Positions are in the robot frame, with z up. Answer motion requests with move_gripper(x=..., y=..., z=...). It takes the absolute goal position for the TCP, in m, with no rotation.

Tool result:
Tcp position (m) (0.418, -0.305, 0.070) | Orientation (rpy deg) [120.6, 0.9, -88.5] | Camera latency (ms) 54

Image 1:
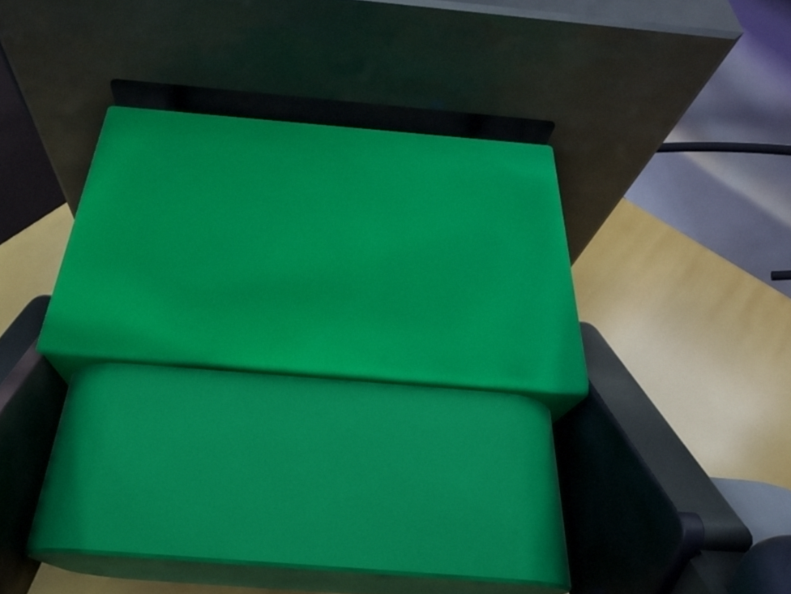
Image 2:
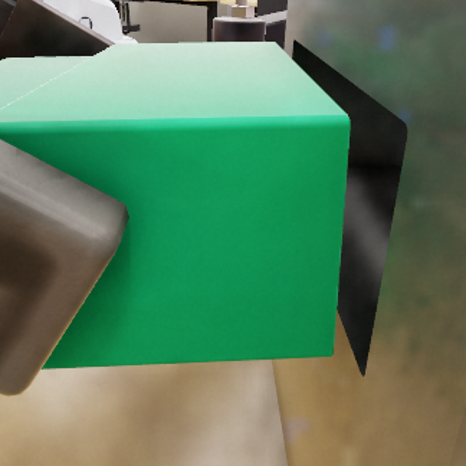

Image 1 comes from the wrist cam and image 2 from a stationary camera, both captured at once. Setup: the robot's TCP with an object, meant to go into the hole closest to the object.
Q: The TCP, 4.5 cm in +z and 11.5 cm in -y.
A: move_gripper(x=0.418, y=-0.420, z=0.115)
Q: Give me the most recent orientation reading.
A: [120.6, 0.9, -88.5]
